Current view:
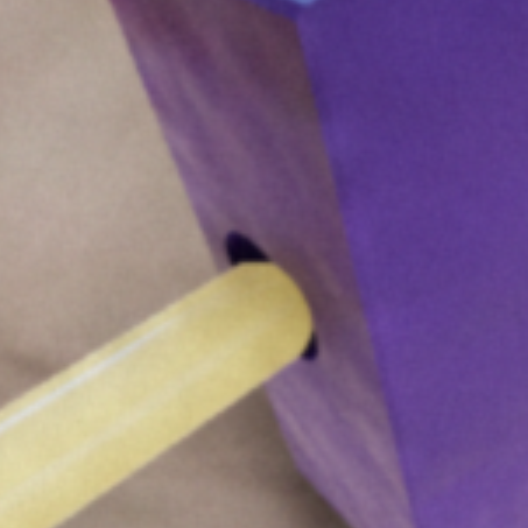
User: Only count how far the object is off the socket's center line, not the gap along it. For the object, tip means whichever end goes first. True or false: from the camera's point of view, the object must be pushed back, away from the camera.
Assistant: True
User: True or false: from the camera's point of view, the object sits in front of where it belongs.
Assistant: True
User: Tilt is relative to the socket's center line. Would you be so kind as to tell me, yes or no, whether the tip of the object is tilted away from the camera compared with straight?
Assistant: Yes
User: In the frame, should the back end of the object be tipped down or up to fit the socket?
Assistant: down
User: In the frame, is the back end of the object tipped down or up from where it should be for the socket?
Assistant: up
